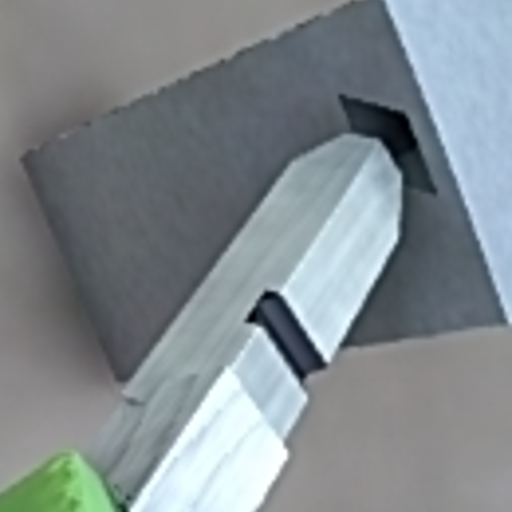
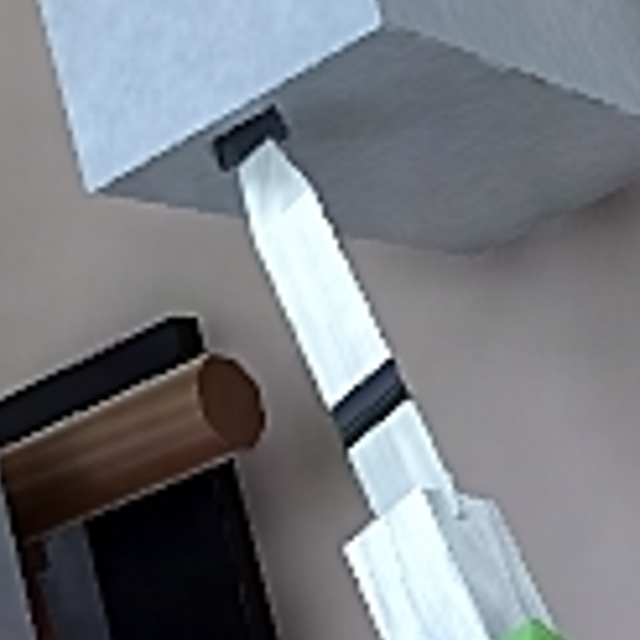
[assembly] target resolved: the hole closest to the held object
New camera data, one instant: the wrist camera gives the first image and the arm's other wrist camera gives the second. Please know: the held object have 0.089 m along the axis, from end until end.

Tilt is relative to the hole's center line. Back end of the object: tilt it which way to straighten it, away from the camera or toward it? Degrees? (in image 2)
Away from the camera, 18°
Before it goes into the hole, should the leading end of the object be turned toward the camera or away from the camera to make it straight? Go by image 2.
toward
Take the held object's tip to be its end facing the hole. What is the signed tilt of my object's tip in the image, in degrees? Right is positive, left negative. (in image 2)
-7°
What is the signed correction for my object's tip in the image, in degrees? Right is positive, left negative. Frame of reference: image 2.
7°
